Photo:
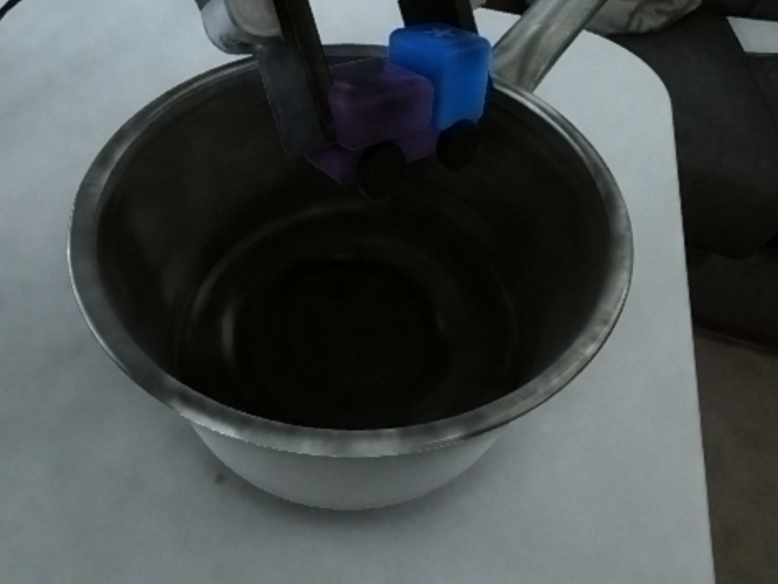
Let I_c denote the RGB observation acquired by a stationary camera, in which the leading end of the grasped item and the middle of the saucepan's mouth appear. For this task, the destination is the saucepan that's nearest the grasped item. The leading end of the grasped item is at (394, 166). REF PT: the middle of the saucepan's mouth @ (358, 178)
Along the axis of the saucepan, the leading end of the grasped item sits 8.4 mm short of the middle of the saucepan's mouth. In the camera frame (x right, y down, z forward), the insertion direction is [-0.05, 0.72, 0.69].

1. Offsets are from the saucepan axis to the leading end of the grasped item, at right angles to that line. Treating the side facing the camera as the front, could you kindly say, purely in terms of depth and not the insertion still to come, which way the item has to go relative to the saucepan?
Toward the back
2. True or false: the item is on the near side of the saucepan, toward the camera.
True
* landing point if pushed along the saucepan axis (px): (392, 188)
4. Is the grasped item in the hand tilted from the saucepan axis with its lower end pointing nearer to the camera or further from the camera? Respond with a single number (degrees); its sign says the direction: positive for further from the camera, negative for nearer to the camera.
-14
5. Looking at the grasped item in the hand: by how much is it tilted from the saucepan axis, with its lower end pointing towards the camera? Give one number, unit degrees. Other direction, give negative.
14
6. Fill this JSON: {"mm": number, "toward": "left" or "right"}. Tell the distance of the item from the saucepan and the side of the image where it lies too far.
{"mm": 10, "toward": "right"}
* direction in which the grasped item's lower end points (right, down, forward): [-0.05, 0.86, 0.50]
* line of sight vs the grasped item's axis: 62 degrees
